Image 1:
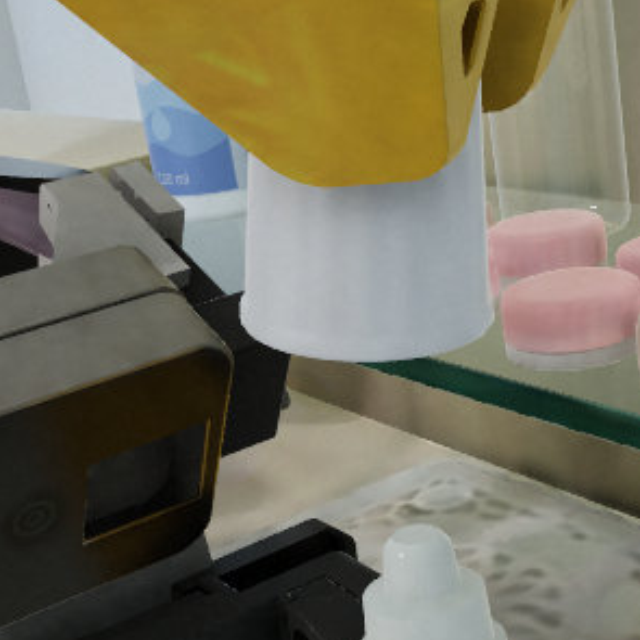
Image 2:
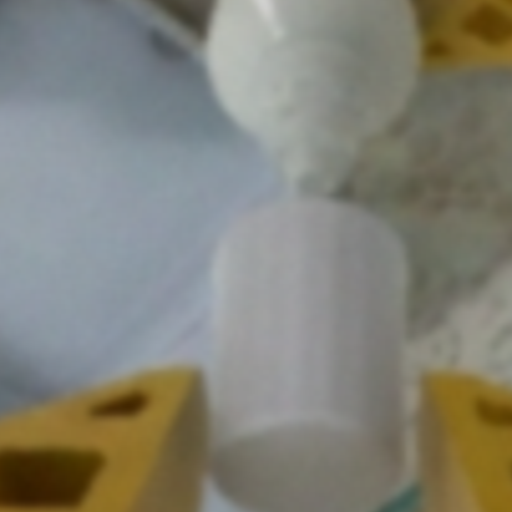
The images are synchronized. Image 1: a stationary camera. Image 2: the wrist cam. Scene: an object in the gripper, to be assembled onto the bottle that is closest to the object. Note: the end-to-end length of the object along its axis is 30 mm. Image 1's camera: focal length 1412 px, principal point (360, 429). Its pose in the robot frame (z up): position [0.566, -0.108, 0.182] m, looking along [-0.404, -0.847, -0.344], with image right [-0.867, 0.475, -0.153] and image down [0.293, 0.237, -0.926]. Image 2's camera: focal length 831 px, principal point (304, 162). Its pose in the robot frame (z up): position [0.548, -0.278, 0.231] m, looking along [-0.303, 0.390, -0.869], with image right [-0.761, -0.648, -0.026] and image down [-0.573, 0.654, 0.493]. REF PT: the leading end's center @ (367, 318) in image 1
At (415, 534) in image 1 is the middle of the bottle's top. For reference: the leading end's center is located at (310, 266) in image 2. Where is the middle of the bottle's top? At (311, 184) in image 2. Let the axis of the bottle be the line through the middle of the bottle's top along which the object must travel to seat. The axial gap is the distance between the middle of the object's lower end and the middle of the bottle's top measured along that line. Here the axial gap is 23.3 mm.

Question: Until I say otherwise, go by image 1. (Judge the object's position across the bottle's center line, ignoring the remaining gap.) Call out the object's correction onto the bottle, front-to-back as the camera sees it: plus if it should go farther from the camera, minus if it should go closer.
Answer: -1 mm
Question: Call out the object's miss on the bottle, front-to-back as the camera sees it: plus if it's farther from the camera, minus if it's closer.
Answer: +1 mm
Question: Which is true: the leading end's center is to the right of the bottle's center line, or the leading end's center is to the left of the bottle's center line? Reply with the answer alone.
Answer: left
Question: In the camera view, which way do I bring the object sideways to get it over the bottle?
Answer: To the right
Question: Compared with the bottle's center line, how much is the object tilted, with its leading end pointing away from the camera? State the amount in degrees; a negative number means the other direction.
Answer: 3
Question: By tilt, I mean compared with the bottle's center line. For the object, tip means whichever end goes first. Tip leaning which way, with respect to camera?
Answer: Away from the camera.
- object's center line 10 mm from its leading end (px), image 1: (366, 218)
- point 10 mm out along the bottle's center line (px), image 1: (401, 444)
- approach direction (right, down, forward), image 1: [0.15, 0.93, 0.34]
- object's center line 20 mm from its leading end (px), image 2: (307, 395)
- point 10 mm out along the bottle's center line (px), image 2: (310, 220)
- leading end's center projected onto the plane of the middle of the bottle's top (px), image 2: (313, 175)
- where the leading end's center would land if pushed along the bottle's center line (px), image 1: (401, 532)
